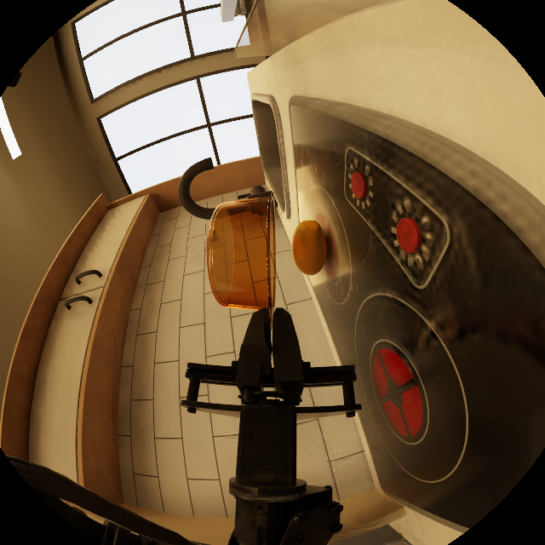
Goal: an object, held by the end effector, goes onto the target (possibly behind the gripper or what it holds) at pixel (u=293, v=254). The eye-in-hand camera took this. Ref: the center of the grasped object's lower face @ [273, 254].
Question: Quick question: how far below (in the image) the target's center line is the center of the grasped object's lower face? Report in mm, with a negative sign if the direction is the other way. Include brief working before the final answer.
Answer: Leading end at [273, 254], target at [293, 254]
Gap along the axis ≈ 14.2 mm
Pushed straight on, it lands at [292, 249]
Its miss has a component of 4.3 px up in the image
Scale that way ≈ 1.35 px/mm
Offset = 4.3 / 1.35 = 3.2 mm
Final answer: -3.2

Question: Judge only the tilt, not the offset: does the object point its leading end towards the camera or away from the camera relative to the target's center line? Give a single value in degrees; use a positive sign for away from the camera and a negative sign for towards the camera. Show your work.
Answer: If it were straight, the object would be seen about 86° from end-on
It's seen about 93° from end-on
Its rear end leans 93 - 86 = 7° away from the camera, so its leading end points towards the camera
Final answer: -7
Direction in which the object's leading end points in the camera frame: [1.00, -0.01, -0.05]
